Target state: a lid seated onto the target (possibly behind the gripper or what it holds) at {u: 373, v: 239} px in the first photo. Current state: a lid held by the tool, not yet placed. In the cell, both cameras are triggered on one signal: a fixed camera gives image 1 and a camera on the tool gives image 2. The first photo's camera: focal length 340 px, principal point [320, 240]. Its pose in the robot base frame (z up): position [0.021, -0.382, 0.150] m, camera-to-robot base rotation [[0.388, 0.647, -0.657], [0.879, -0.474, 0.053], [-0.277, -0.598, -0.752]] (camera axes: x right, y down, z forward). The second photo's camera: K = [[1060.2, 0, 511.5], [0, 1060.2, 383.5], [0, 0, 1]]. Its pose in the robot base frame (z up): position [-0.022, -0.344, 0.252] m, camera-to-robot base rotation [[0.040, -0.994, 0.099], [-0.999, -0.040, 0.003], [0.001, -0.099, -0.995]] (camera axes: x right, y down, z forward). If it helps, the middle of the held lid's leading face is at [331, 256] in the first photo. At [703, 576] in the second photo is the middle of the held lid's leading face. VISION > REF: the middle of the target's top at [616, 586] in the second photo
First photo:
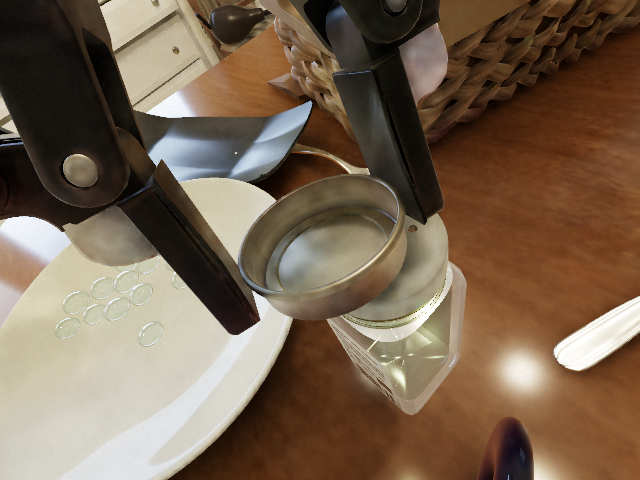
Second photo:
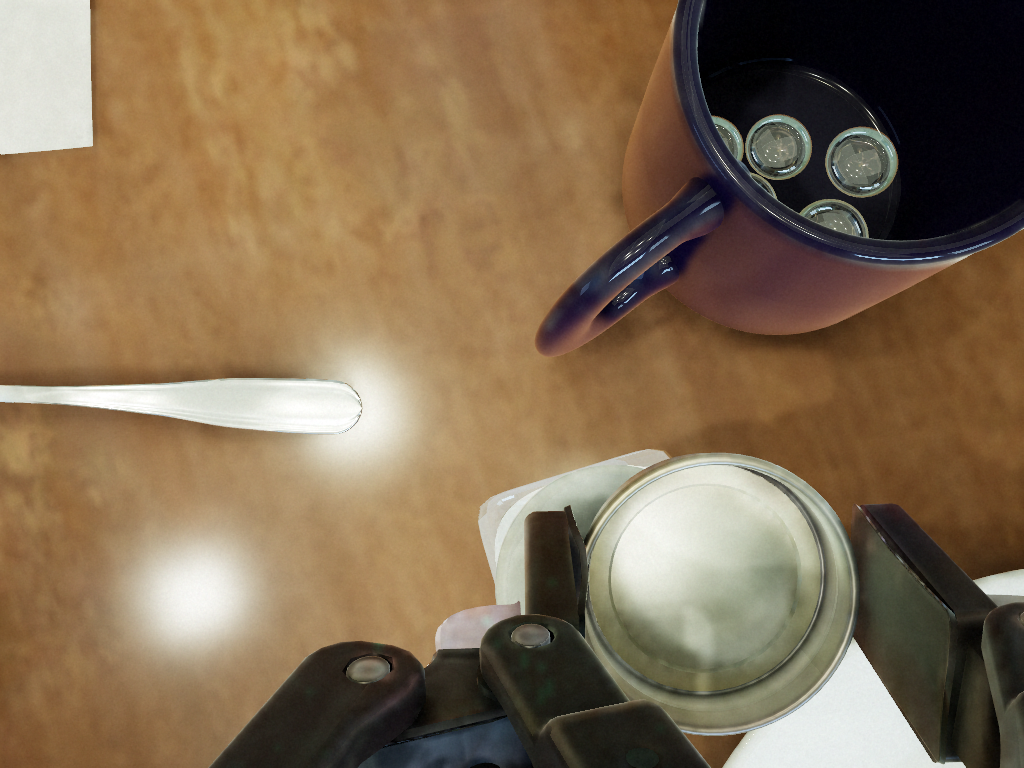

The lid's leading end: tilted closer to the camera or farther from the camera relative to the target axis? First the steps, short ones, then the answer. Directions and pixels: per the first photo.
If it were straight, the lid would be seen about 38° from end-on
It's seen about 49° from end-on
Its rear end leans 49 - 38 = 11° farther from the camera, so its leading end points closer to the camera
Answer: Closer

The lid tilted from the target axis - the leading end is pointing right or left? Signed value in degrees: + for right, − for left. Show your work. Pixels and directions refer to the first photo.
Leading end at [331, 256]
10 mm back along its center line: [317, 229]
If it were straight, that would be at [320, 233]
The difference has a component of 2.2 px left
At about 4.0 px/mm, that's 2.2 / 4.0 = 0.6 mm
Its rear end leans asin(0.6 / 10) = 3° that way, so its leading end points right
Answer: 3

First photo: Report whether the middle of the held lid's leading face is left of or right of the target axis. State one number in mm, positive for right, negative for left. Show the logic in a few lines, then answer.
Leading end at [331, 256], target at [373, 239]
Gap along the axis ≈ 5.8 mm
Pushed straight on, it lands at [336, 267]
Its miss has a component of 44.4 px left
Scale that way ≈ 3.51 px/mm
Offset = 44.4 / 3.51 = 12.6 mm
Answer: -12.6

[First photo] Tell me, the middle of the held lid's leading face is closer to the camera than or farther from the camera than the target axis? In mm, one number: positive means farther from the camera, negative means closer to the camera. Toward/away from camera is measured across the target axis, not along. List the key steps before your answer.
Leading end at [331, 256], target at [373, 239]
Gap along the axis ≈ 5.8 mm
Pushed straight on, it lands at [336, 267]
Its miss has a component of 15.0 px closer to the camera
Scale that way ≈ 2.81 px/mm
Offset = 15.0 / 2.81 = 5.3 mm
Answer: -5.3
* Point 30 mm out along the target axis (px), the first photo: [352, 158]
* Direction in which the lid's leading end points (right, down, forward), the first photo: [0.36, 0.71, 0.61]
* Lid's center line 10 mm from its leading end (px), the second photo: [715, 594]
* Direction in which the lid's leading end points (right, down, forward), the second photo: [-0.01, -0.10, 0.99]
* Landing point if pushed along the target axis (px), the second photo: [696, 573]

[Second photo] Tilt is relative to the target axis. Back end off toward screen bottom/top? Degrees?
Toward screen bottom, 11°

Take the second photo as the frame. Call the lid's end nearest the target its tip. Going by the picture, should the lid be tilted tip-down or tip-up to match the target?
tip-down
